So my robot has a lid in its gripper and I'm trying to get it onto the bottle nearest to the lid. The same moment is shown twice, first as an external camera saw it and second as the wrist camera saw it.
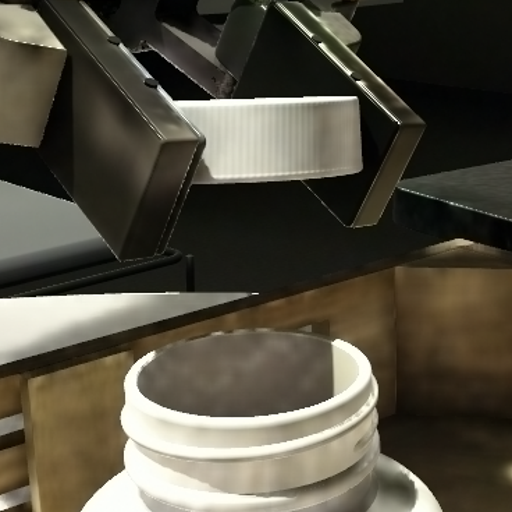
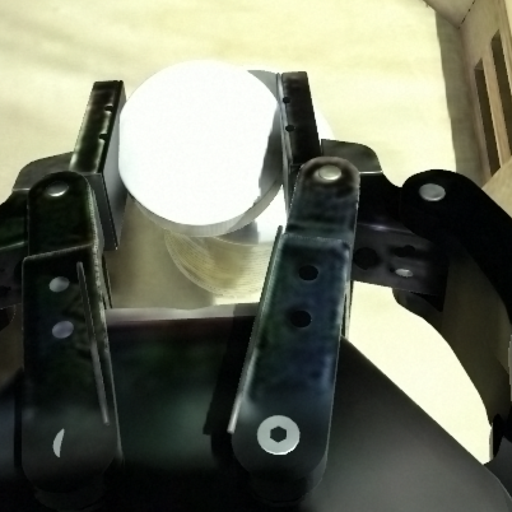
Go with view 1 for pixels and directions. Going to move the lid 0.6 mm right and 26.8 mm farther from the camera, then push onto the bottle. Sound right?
No. That move goes the wrong way. Tilt the lid's tail end 9 degrees closer to the camera, pivoting on its leading end. Move the lid 0.6 mm right and 26.8 mm closer to the camera. Then push it straight on.
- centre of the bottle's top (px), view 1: (248, 369)
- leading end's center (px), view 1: (234, 173)
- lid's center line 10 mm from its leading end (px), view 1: (232, 109)
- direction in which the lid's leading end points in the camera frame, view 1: [0.03, 0.99, 0.12]
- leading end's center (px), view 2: (203, 153)
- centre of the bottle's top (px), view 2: (257, 116)
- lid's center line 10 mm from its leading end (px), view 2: (200, 140)
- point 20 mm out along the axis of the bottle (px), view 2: (264, 80)
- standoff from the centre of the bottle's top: 22.2 mm
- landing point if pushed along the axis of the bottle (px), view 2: (201, 188)
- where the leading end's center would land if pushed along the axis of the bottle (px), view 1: (241, 308)
